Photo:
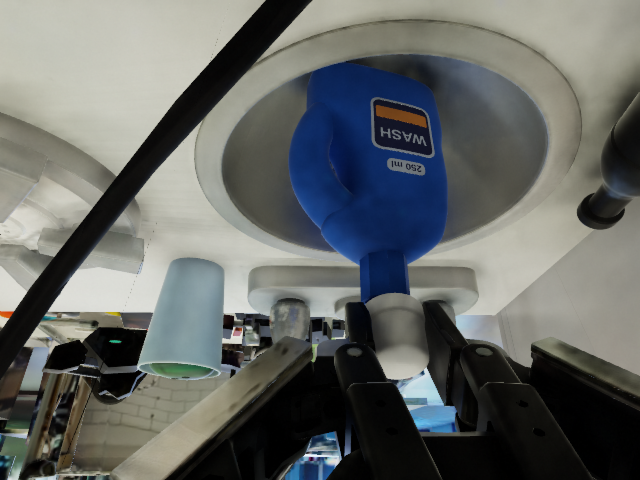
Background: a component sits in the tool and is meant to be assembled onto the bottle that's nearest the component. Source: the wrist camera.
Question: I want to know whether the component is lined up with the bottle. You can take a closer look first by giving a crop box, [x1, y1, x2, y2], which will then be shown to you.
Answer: [330, 270, 440, 380]
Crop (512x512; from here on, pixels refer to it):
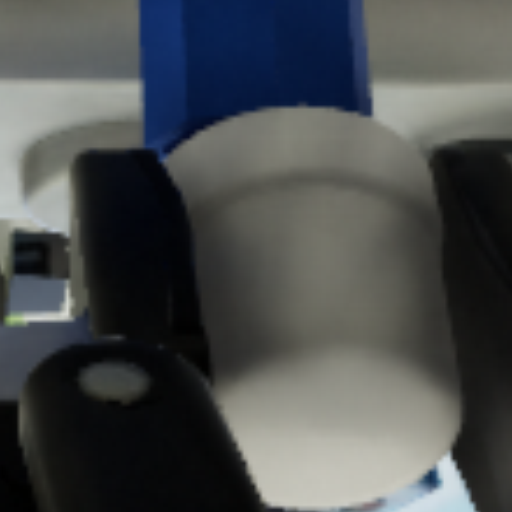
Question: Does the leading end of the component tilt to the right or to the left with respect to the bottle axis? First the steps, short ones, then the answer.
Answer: Leading end at [286, 209]
20 mm back along its center line: [319, 401]
If it were straight, that would be at [304, 447]
The difference has a component of 17.4 px to the right
At about 12.76 px/mm, that's 17.4 / 12.76 = 1.4 mm
Its rear end leans asin(1.4 / 20) = 4° that way, so its leading end points to the left
Answer: left
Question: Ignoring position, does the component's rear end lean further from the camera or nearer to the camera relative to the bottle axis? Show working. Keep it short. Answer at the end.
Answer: If it were straight, the component would be seen about 72° from end-on
It's seen about 48° from end-on
Its rear end leans 72 - 48 = 24° nearer to the camera, so its leading end points further from the camera
Answer: nearer
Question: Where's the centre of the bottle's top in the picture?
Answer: [259, 151]
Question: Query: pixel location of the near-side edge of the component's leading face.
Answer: [275, 105]
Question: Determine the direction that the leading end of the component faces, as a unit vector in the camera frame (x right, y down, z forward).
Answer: [0.01, -0.61, 0.79]
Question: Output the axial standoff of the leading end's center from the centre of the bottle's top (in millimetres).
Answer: 5.3 mm
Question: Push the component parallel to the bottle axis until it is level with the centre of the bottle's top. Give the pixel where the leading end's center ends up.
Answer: [282, 151]
